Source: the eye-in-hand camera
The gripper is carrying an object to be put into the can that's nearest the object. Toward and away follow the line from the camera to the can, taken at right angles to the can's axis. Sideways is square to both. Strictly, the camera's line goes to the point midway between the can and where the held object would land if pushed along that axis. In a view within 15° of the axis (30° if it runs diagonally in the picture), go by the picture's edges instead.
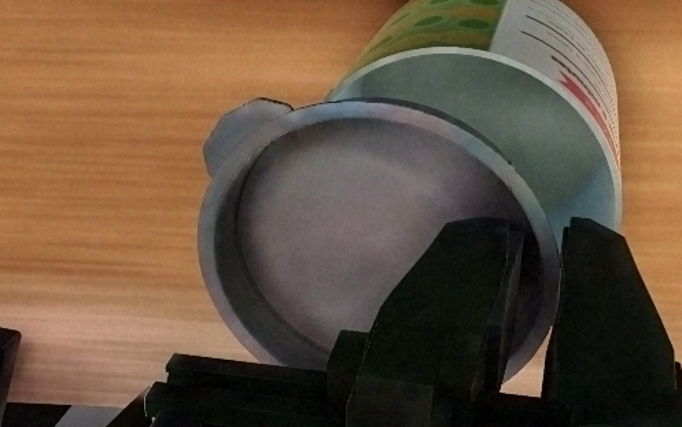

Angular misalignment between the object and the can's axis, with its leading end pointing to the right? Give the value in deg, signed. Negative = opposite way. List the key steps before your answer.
Leading end at [389, 240]
10 mm back along its center line: [377, 269]
If it were straight, that would be at [377, 267]
The difference has a component of 1.1 px to the right
At about 5.55 px/mm, that's 1.1 / 5.55 = 0.2 mm
Its rear end leans asin(0.2 / 10) = 1° that way, so its leading end points to the left
Final answer: -1

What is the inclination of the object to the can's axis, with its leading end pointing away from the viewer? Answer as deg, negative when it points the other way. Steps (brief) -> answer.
If it were straight, the object would be seen about 32° from end-on
It's seen about 34° from end-on
Its rear end leans 34 - 32 = 2° away from the viewer, so its leading end points toward the viewer
Final answer: -2

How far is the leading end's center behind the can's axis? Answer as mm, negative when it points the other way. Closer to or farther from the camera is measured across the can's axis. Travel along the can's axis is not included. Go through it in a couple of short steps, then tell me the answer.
Leading end at [389, 240], can at [454, 206]
Gap along the axis ≈ 2.3 mm
Pushed straight in, it lands at [391, 234]
Its miss has a component of 48.3 px away from the viewer
Scale that way ≈ 4.57 px/mm
Offset = 48.3 / 4.57 = 10.6 mm
Final answer: 10.6

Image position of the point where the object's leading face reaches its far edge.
[346, 355]

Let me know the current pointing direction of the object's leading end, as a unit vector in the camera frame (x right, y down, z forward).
[0.09, -0.42, 0.90]

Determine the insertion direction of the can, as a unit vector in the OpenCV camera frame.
[0.10, -0.38, 0.92]
